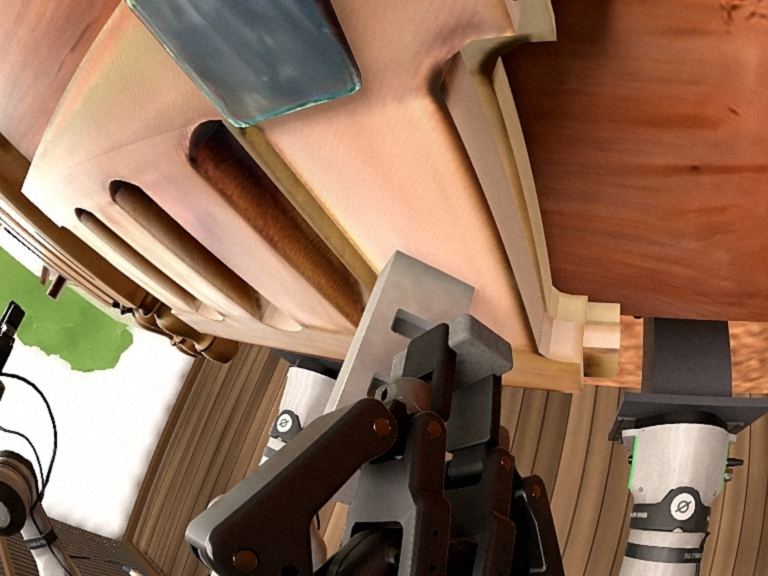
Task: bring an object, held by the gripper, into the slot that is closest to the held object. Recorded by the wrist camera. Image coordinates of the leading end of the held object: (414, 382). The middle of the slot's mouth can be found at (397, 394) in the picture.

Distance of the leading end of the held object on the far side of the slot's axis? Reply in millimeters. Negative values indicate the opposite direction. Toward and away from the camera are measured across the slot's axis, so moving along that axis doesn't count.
-0.3
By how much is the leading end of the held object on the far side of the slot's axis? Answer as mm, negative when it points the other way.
-0.3
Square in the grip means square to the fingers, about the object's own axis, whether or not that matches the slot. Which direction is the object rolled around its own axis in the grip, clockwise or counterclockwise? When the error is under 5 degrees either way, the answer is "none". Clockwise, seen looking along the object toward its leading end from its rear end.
none
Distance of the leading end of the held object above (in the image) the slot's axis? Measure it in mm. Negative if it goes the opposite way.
2.6
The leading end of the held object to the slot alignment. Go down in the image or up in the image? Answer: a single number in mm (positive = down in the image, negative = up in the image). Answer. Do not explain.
2.6
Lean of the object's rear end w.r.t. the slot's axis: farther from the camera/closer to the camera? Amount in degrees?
25 degrees farther
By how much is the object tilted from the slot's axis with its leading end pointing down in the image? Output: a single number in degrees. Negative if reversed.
5
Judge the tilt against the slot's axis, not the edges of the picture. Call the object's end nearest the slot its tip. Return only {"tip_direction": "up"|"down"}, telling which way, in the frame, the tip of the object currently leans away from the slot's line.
{"tip_direction": "down"}
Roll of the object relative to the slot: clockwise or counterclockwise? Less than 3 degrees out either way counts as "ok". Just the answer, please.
ok
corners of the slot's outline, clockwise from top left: (374, 371), (428, 393), (420, 417), (365, 396)
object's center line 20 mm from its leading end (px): (448, 364)
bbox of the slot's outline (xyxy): [365, 371, 428, 417]
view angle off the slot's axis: 20 degrees
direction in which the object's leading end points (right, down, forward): [-0.61, 0.50, 0.61]
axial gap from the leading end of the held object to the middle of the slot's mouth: 25.8 mm
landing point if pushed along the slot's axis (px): (395, 390)
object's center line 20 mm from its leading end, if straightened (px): (434, 374)
